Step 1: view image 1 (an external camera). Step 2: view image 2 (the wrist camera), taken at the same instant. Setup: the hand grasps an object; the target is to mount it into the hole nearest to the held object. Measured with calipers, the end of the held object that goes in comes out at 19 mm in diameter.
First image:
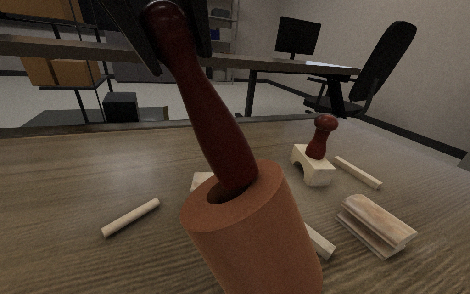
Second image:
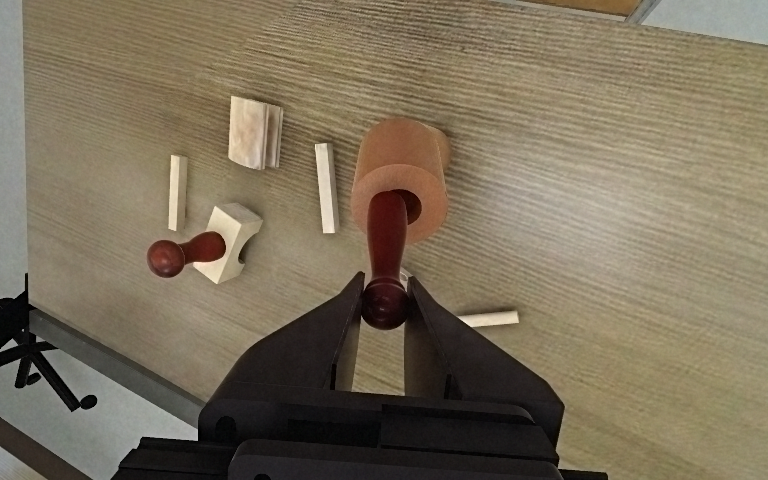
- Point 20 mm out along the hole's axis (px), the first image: (209, 147)
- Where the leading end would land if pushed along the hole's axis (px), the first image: (242, 180)
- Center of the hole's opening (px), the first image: (229, 186)
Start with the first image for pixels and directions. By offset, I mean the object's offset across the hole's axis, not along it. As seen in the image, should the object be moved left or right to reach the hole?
Left
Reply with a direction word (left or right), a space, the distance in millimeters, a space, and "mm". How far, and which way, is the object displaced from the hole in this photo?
right 6 mm
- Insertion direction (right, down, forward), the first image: [0.41, 0.88, 0.25]
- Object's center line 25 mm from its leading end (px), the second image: (386, 238)
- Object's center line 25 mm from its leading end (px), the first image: (215, 127)
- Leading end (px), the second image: (387, 205)
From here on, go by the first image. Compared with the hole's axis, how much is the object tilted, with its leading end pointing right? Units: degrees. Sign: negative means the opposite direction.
0
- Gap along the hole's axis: 1 mm
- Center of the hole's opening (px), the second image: (398, 208)
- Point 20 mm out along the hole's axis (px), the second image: (398, 233)
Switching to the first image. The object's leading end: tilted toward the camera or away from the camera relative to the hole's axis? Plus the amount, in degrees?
0°
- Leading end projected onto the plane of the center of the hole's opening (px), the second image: (387, 204)
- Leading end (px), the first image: (240, 178)
